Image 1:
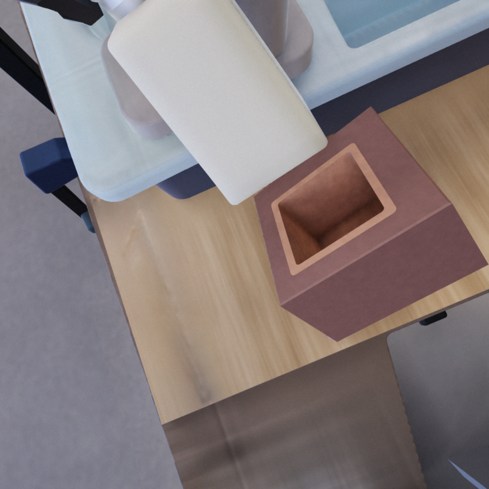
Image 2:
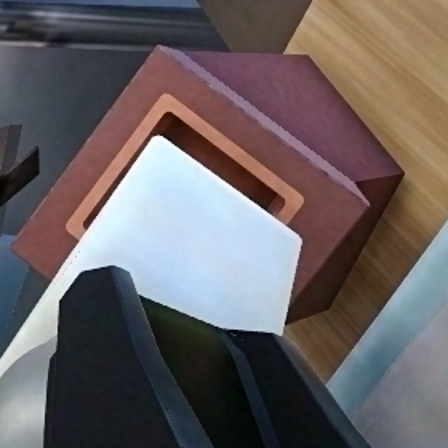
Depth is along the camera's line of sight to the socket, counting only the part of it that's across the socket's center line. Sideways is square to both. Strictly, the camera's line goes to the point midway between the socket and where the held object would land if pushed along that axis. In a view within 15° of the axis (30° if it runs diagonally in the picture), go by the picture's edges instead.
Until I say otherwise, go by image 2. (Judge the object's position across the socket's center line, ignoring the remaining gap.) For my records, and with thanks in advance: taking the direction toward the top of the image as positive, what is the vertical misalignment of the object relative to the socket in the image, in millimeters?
-1.8 mm

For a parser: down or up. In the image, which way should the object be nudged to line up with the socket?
up

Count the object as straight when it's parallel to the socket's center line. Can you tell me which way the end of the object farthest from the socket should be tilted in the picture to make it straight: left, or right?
Right

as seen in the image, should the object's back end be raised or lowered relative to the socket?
it should be raised.

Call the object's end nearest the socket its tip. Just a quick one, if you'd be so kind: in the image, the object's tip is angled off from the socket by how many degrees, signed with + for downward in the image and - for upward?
-7°

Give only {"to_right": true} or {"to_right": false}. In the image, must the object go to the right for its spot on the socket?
{"to_right": false}

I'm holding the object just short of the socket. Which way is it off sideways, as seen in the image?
Right.

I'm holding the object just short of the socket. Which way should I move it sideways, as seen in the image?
Left.
